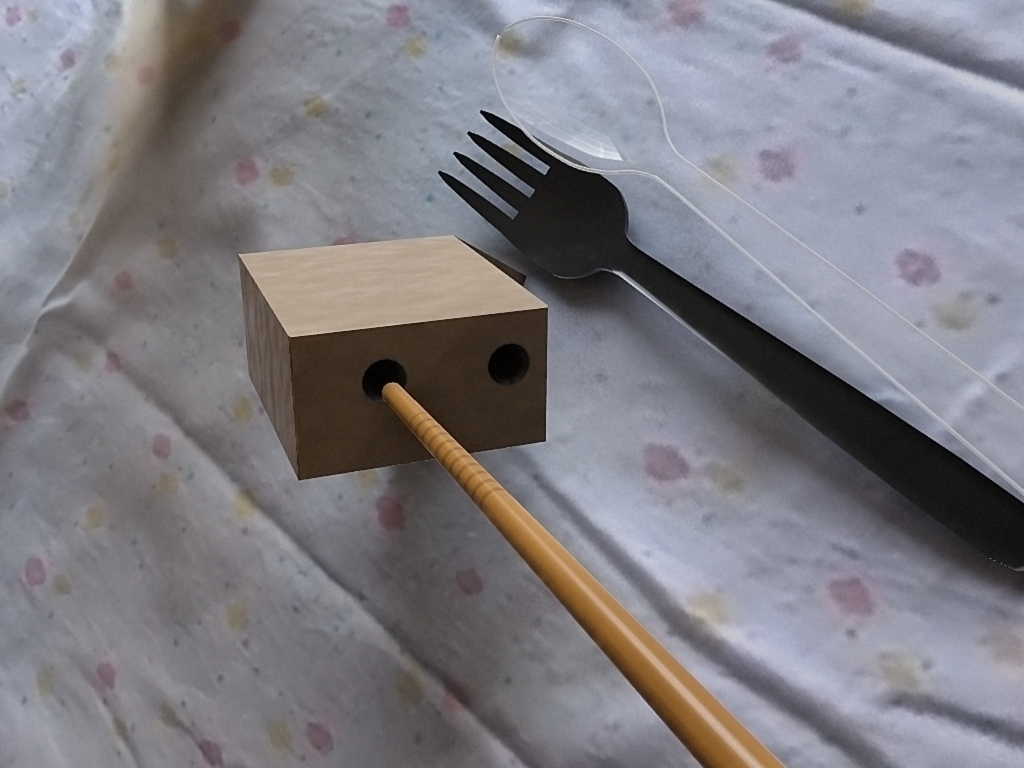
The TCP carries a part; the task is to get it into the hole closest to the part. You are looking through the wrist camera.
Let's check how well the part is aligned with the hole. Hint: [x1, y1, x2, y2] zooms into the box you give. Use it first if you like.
[280, 240, 480, 440]
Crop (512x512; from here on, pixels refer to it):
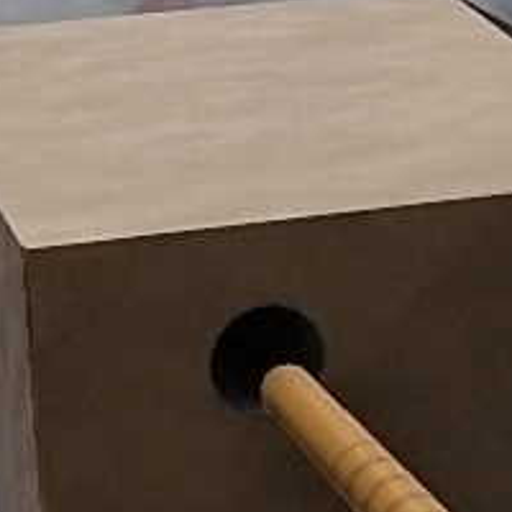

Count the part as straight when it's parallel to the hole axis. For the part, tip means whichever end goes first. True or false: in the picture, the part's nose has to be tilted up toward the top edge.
False

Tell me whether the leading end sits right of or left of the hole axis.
left

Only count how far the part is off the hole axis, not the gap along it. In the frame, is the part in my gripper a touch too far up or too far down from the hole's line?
up

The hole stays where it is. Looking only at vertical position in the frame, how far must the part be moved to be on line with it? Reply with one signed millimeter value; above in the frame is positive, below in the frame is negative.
-4 mm

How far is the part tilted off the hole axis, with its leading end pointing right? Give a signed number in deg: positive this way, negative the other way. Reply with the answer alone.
-6.4

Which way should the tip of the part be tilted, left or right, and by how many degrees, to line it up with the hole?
Right, 6.4 degrees
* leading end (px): [277, 381]
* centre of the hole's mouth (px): [267, 360]
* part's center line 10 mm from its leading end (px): [335, 442]
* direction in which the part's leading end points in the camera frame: [-0.46, -0.40, 0.80]
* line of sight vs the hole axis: 25.5 degrees
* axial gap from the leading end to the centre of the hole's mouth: 14 mm
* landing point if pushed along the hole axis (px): [225, 311]
